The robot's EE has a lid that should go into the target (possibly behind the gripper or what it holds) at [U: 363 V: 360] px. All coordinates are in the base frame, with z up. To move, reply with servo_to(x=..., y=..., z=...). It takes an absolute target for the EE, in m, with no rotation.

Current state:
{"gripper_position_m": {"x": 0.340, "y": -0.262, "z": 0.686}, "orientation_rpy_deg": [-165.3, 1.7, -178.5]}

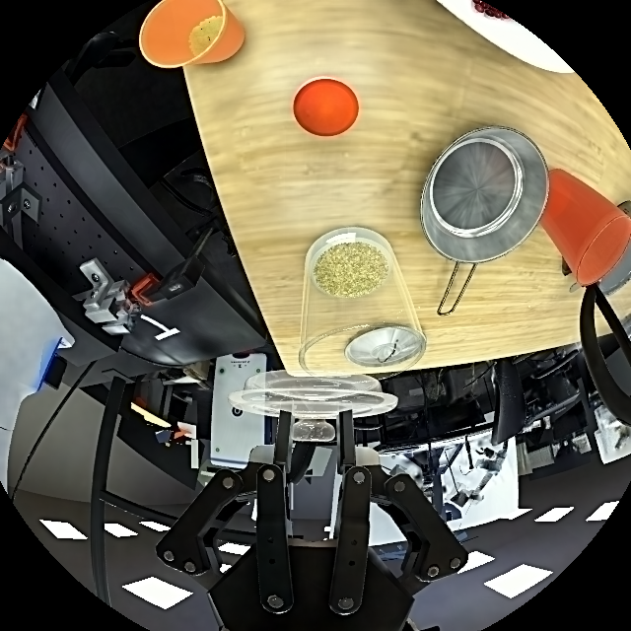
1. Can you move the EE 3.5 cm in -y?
servo_to(x=0.340, y=-0.297, z=0.686)
